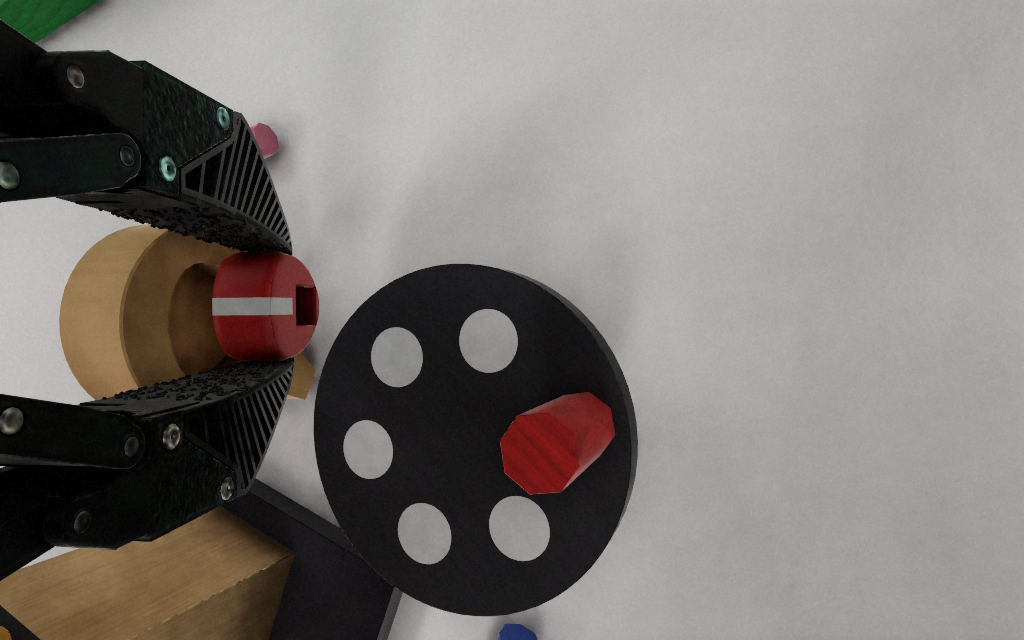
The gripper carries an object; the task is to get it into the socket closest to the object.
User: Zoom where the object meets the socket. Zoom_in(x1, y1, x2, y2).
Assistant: zoom_in(70, 230, 310, 470)
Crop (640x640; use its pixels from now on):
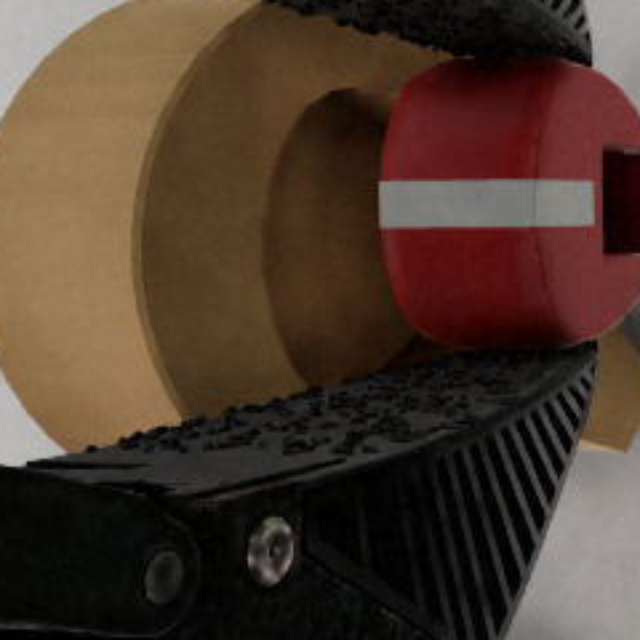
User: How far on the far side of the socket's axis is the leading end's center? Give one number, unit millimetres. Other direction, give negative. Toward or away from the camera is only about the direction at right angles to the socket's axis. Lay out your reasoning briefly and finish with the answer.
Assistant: Leading end at (454, 204), socket at (392, 245)
Gap along the axis ≈ 13.0 mm
Pushed straight in, it lands at (371, 204)
Its miss has a component of 21.5 px toward the camera
Scale that way ≈ 6.84 px/mm
Offset = 21.5 / 6.84 = 3.1 mm
Answer: -3.1
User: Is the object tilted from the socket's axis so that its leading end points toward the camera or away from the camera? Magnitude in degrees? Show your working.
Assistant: If it were straight, the object would be seen about 45° from end-on
It's seen about 58° from end-on
Its back end leans 58 - 45 = 13° away from the camera, so its leading end points toward the camera
Answer: 13° toward
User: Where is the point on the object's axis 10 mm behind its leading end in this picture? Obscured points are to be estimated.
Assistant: (535, 203)
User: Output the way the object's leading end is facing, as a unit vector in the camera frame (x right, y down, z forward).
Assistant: [-0.99, 0.00, 0.14]
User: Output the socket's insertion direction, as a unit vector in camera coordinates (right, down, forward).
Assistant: [-0.93, -0.01, 0.37]
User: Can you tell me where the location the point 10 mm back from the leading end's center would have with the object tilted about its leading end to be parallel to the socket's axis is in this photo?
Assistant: (522, 204)
